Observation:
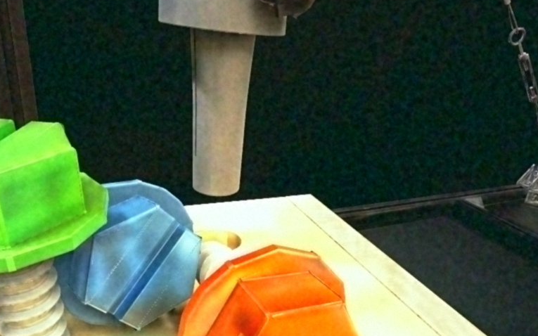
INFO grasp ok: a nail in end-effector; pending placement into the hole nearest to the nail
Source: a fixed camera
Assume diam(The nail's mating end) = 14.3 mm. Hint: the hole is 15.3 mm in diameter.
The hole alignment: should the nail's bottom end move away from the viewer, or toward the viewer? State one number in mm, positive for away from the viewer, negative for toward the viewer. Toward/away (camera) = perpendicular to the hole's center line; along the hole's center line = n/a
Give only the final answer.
1.9

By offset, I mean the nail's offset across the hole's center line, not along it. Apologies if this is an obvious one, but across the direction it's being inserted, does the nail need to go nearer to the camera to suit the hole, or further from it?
further

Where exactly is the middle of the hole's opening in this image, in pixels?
(217, 240)

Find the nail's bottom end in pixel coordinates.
(216, 187)

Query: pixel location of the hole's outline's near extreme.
(217, 252)

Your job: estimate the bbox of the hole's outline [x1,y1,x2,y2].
[194, 229, 240, 252]

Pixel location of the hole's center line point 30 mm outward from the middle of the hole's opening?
(222, 152)

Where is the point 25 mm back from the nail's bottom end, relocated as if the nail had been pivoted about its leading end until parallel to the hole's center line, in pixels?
(219, 105)

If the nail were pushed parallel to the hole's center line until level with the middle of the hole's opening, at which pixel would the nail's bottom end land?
(213, 242)
